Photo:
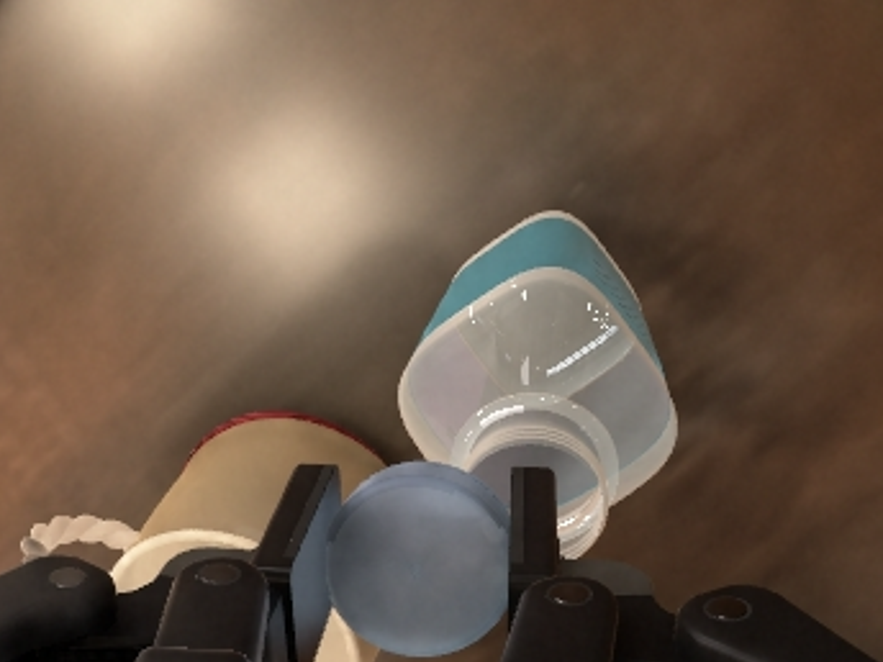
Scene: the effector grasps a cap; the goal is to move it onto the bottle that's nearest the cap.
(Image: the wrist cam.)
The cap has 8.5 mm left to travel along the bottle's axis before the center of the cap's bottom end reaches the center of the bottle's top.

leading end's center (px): (425, 548)
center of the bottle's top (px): (530, 507)
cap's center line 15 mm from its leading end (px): (417, 568)
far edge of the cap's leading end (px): (409, 630)
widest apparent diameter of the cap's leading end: 184 px
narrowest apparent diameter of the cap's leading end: 170 px
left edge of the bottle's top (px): (454, 494)
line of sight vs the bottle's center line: 25 degrees
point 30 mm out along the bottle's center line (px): (524, 592)
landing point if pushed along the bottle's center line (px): (431, 526)
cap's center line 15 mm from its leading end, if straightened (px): (412, 590)
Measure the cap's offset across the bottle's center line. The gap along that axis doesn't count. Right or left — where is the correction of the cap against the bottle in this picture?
Right
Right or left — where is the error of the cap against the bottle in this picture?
Left
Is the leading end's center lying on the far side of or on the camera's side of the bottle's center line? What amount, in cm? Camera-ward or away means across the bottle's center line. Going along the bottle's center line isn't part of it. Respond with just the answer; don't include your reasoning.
far side, 0.72 cm
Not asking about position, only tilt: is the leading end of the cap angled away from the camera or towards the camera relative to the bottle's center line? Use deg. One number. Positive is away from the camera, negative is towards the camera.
15
